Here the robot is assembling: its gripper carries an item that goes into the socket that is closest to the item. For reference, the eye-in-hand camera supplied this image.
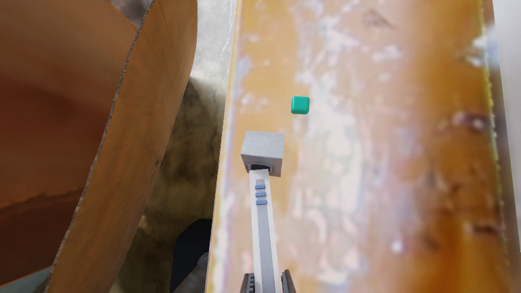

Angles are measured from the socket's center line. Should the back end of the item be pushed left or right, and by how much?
Left, 14°
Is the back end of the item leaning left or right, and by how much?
Right, 14°
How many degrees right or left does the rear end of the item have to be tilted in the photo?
14° left.
